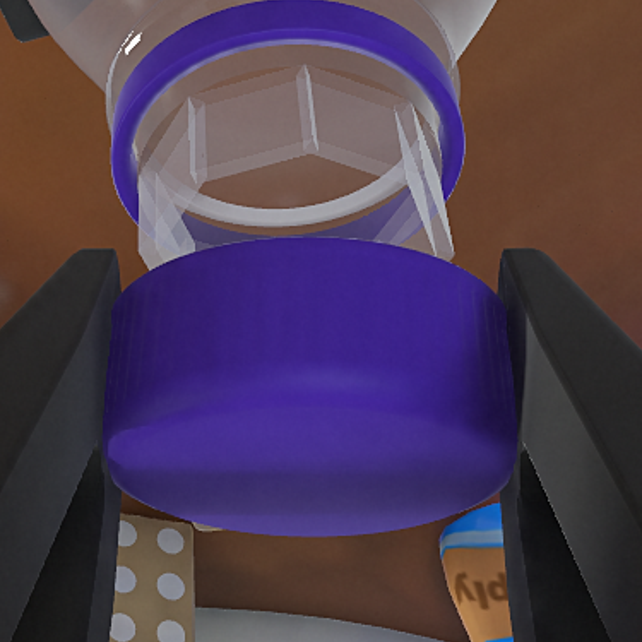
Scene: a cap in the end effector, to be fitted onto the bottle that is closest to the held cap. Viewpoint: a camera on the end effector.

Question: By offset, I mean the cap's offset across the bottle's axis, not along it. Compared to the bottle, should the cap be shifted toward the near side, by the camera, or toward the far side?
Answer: Toward the near side, 1.1 mm.

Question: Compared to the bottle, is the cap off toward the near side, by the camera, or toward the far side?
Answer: Toward the far side, 1.1 mm.

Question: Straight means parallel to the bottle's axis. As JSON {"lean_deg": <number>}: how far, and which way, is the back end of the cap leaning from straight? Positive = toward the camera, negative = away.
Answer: {"lean_deg": -13.5}

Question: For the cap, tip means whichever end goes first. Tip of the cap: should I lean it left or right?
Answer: Left.

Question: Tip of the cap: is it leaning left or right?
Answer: Right.
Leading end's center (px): (307, 327)
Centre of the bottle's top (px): (297, 254)
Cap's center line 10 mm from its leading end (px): (308, 458)
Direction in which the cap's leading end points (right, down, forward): [0.02, -0.82, 0.57]
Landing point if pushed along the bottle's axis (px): (301, 263)
